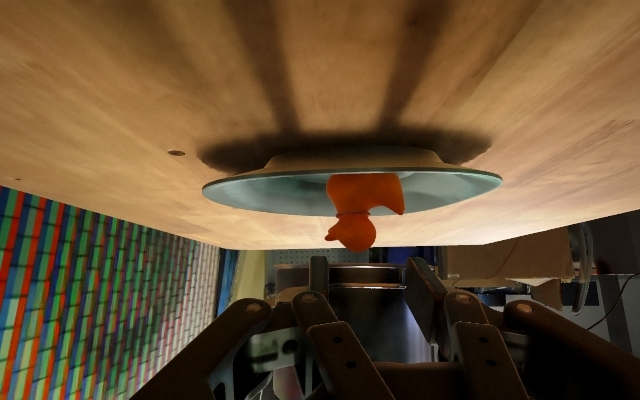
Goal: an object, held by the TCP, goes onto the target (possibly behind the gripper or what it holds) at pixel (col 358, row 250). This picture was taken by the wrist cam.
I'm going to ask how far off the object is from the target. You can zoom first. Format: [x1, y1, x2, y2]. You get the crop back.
[200, 160, 440, 400]
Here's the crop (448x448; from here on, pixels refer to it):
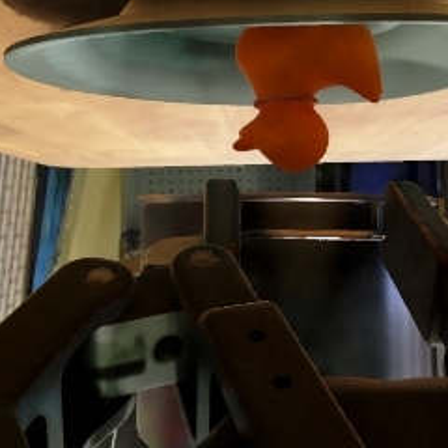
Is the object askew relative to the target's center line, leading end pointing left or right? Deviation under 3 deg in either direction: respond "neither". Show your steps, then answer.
Leading end at [282, 198]
30 mm back along its center line: [284, 294]
If it were straight, that would be at [286, 294]
The difference has a component of 2.2 px left
At about 3.18 px/mm, that's 2.2 / 3.18 = 0.7 mm
Its rear end leans asin(0.7 / 30) = 1° that way, so its leading end points right
Final answer: neither
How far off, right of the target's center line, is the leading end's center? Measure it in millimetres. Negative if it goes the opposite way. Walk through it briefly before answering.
Leading end at [282, 198], target at [295, 168]
Gap along the axis ≈ 9.6 mm
Pushed straight on, it lands at [281, 168]
Its miss has a component of 13.2 px left
Scale that way ≈ 3.05 px/mm
Offset = 13.2 / 3.05 = 4.3 mm
Final answer: -4.3
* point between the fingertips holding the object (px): [307, 213]
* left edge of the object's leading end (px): [136, 198]
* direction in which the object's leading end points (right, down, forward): [0.00, -0.98, 0.22]
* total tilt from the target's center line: 1 deg
